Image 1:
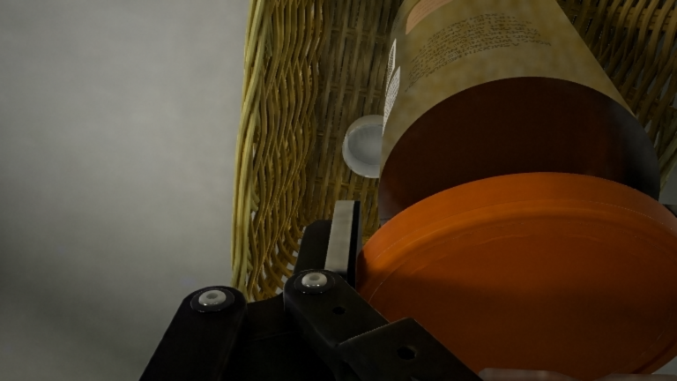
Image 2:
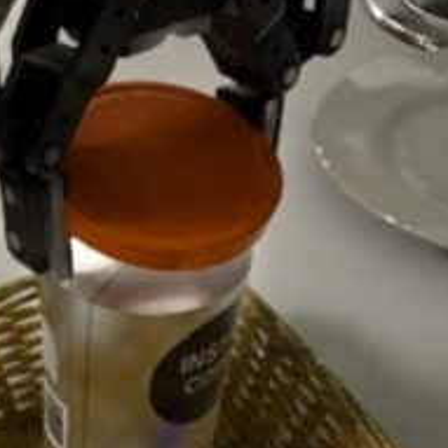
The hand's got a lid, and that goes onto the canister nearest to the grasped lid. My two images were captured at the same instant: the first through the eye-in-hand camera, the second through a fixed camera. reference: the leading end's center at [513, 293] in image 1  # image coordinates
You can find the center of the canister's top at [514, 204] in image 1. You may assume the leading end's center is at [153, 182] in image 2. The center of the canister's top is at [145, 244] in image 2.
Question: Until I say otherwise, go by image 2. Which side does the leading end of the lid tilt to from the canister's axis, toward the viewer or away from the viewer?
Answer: away
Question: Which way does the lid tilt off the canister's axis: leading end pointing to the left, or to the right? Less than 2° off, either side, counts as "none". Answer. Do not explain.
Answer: left
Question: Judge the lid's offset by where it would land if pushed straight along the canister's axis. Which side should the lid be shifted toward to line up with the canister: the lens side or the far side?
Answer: the far side
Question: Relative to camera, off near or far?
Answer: Near
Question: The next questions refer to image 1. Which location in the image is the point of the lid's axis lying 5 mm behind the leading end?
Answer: [516, 312]
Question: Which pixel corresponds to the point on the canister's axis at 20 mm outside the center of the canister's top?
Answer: [525, 251]
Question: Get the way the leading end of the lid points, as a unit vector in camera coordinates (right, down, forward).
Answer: [0.04, -0.69, 0.72]
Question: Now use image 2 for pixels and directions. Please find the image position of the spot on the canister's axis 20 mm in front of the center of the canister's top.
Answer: [150, 195]
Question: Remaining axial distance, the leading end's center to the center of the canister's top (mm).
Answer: 29.5 mm
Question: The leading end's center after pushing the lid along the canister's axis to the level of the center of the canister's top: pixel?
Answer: [145, 255]
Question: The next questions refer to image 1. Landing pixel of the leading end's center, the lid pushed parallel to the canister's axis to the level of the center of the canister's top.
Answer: [498, 219]
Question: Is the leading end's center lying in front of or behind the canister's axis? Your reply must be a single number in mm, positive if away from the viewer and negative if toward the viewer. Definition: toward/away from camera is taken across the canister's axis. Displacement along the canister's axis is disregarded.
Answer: 3.7
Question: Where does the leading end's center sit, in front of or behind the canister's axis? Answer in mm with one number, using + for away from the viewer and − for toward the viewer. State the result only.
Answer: 3.7
